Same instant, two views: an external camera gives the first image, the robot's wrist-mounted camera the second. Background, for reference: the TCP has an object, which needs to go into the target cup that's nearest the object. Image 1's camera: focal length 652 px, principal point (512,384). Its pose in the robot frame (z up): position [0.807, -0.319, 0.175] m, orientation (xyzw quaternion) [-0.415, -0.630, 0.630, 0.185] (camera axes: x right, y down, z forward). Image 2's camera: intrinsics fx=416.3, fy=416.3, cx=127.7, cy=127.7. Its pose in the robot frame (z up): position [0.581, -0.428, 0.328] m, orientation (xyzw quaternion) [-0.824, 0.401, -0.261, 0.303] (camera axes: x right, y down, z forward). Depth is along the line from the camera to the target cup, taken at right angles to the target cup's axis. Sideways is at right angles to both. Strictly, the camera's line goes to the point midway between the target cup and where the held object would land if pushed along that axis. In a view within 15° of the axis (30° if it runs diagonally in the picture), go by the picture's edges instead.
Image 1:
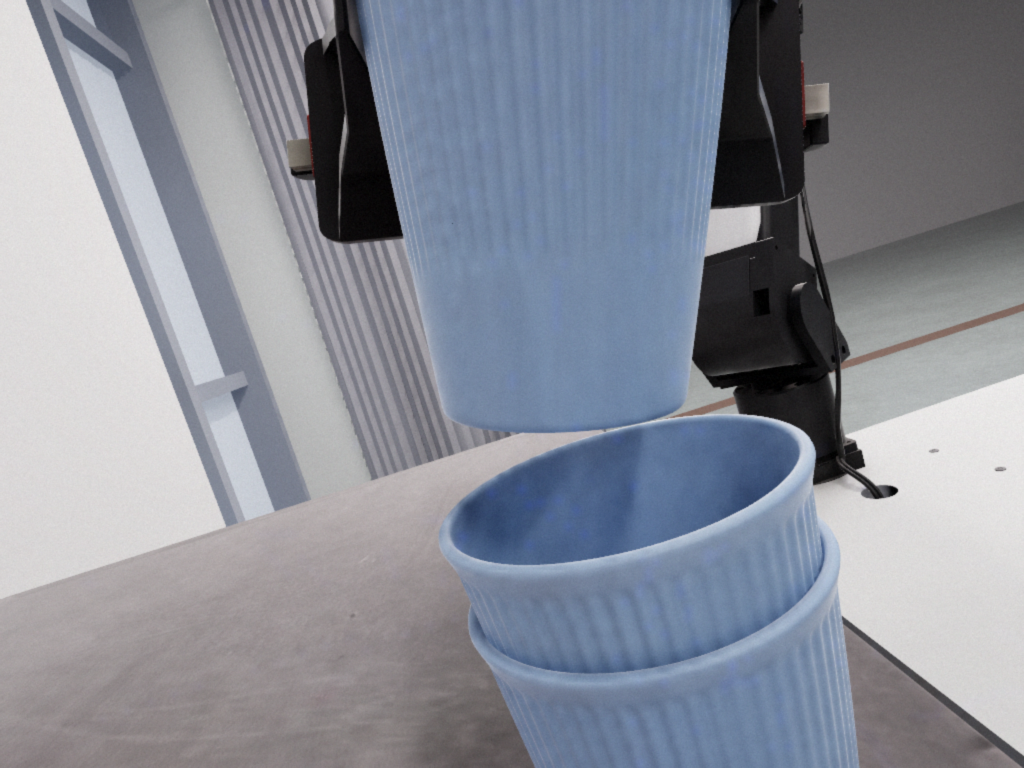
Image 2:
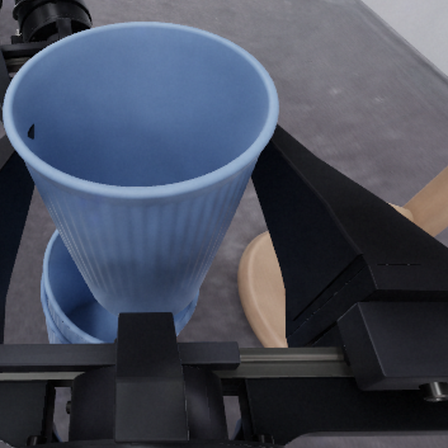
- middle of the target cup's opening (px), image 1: (614,477)
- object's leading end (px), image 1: (563,403)
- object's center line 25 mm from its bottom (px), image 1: (557,295)
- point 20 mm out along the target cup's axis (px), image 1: (589,392)
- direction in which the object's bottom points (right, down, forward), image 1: [0.07, 0.98, 0.18]
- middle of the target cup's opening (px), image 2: (123,265)
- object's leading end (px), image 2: (144,264)
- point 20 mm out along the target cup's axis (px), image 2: (131,245)
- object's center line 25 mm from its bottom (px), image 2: (143,236)
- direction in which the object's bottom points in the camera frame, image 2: [0.04, 0.73, 0.68]
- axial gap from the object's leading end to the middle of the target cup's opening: 0.0176 m
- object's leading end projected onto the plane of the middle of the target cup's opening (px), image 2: (136,281)
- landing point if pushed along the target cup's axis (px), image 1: (583,473)
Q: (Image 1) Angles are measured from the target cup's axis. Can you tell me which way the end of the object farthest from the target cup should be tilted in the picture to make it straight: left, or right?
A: Left
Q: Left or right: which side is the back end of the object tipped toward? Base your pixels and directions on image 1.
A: Right
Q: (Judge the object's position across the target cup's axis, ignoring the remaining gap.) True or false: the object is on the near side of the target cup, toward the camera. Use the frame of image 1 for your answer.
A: False
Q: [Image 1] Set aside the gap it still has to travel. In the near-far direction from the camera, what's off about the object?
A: It's too far from the camera.
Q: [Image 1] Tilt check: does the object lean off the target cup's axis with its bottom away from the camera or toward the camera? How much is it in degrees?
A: 1.2° away
